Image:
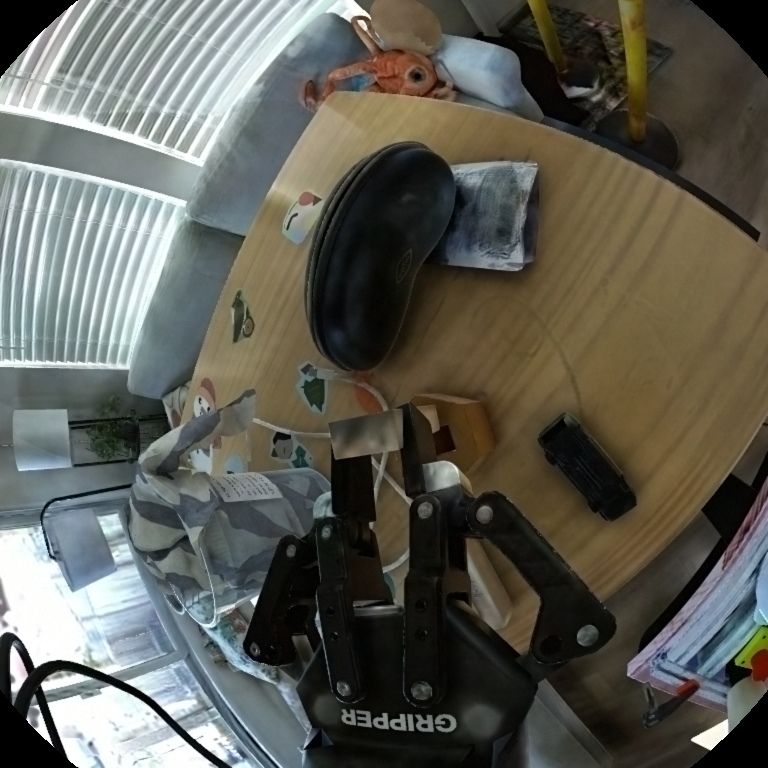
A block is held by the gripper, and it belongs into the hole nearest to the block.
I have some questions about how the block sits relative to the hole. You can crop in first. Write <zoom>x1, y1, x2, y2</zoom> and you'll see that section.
<zoom>280, 320, 550, 590</zoom>
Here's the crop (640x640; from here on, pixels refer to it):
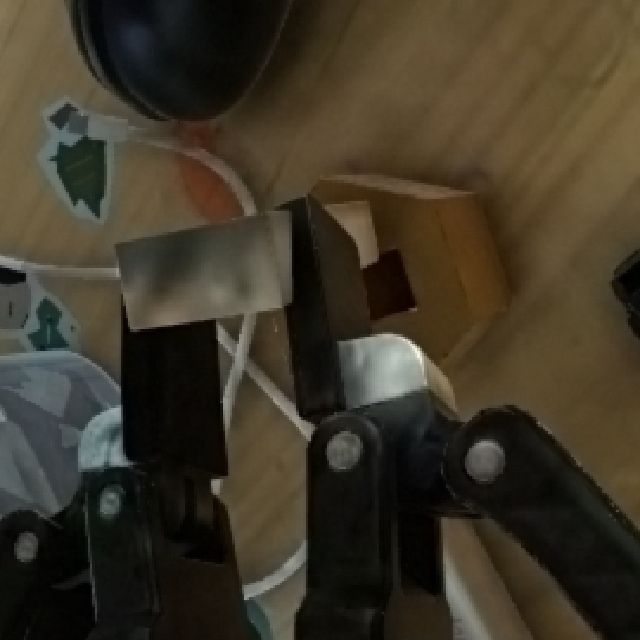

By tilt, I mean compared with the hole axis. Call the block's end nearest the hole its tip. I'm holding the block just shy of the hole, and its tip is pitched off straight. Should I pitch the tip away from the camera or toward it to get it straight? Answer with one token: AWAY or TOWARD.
TOWARD

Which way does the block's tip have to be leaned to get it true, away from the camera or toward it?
Toward

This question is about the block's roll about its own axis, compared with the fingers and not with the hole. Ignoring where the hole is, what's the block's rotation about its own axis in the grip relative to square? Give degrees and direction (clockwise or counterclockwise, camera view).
8° clockwise

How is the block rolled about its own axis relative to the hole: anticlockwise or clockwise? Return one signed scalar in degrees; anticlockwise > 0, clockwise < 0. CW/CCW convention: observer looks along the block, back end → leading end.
-8

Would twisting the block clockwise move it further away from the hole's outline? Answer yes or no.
Yes

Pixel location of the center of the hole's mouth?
[357, 294]

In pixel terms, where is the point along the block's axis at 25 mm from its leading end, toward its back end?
[291, 249]

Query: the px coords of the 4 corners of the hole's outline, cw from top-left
[301, 278], [397, 245], [418, 310], [320, 339]

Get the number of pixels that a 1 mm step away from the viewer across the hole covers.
3.6

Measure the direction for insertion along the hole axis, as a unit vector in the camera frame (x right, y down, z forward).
[0.56, 0.01, 0.83]

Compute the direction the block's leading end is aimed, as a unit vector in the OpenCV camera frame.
[0.35, 0.04, 0.94]

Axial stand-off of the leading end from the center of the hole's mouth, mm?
6.5 mm

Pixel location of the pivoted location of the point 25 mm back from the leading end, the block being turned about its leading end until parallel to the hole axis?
[265, 250]

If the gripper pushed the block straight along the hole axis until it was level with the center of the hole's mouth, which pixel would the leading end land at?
[334, 238]

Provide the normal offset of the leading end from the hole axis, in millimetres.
14.9 mm
